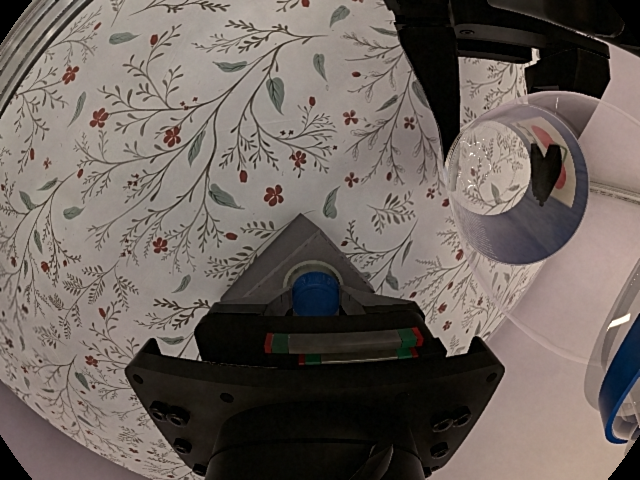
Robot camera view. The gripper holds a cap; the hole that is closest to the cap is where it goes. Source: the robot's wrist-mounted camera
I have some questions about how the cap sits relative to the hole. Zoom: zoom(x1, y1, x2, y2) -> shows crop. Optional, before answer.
zoom(290, 240, 390, 340)
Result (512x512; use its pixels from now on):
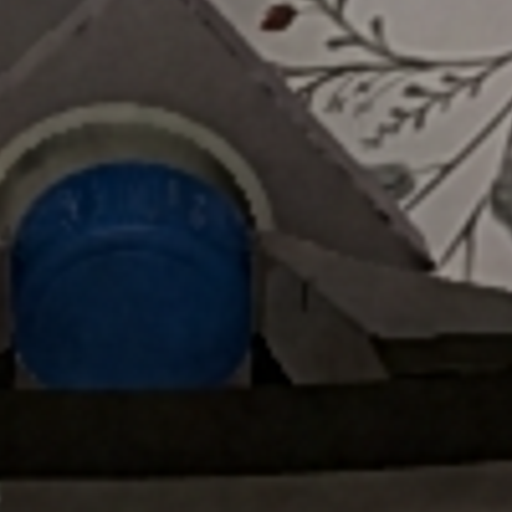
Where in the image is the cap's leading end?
(132, 264)
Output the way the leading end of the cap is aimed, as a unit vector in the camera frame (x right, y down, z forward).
[0.00, -0.42, 0.91]
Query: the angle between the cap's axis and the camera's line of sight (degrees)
36.6°
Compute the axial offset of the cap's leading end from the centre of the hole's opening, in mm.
3.6 mm
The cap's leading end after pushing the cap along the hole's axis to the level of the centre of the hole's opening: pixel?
(133, 251)
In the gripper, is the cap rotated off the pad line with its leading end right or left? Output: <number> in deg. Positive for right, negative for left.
1.0
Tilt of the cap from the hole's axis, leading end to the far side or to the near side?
near side
